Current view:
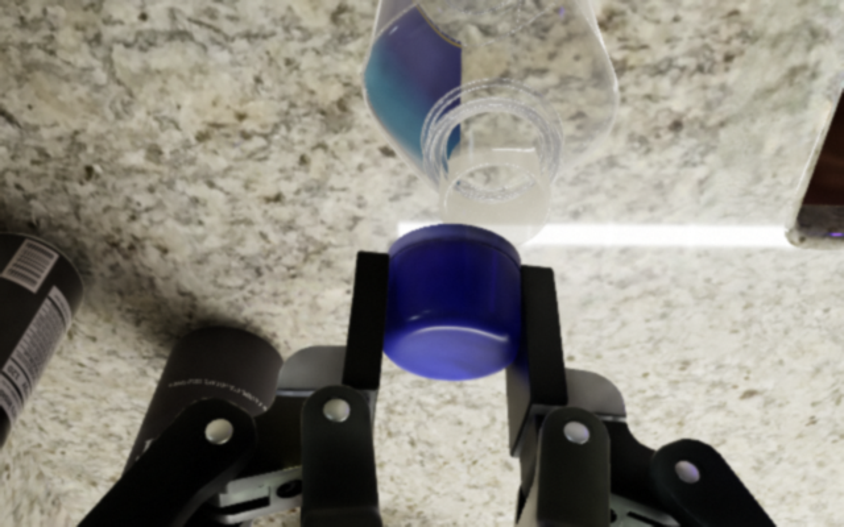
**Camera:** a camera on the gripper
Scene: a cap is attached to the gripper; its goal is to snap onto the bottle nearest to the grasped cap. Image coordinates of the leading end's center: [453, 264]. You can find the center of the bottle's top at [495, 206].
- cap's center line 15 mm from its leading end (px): [451, 321]
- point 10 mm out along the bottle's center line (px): [496, 234]
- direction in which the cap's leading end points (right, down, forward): [0.05, -0.82, 0.57]
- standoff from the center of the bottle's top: 6 mm
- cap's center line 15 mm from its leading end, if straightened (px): [452, 310]
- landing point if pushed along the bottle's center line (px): [453, 246]

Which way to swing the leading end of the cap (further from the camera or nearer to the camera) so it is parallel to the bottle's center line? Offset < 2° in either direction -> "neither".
further

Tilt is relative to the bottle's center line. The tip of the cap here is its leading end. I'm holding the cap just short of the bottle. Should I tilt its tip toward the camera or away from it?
Away from the camera.

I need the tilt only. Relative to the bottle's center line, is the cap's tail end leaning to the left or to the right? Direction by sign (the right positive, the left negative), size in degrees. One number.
-1

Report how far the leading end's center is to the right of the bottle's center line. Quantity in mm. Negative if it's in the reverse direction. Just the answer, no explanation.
-10

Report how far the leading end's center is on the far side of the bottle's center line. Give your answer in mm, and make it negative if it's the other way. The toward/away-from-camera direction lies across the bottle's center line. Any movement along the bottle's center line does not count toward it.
+11

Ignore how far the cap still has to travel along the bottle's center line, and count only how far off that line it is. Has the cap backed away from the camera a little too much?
Yes
